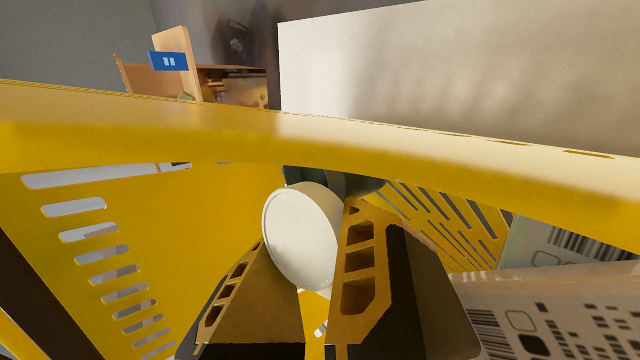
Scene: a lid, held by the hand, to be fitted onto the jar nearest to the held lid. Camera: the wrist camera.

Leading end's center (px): (313, 229)
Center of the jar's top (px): (303, 180)
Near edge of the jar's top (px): (324, 166)
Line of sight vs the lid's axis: 47°
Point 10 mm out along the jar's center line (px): (289, 185)
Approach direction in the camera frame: [0.77, -0.29, 0.57]
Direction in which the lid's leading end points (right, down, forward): [0.62, -0.18, 0.77]
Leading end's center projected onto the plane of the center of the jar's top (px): (326, 222)
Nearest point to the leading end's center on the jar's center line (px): (290, 184)
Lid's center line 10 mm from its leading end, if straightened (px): (298, 237)
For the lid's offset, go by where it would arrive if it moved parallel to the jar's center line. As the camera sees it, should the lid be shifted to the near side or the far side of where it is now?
the far side
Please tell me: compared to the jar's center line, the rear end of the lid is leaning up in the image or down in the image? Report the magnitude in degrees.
1° up
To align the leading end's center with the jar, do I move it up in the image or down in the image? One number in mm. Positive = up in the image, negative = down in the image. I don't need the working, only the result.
+28.5
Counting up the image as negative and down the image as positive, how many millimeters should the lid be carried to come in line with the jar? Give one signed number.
-28.5 mm
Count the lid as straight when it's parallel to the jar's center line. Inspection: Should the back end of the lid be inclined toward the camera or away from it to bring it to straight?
The back end should be inclined 15° away from the camera.
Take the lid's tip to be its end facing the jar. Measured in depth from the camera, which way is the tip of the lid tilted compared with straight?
Away from the camera
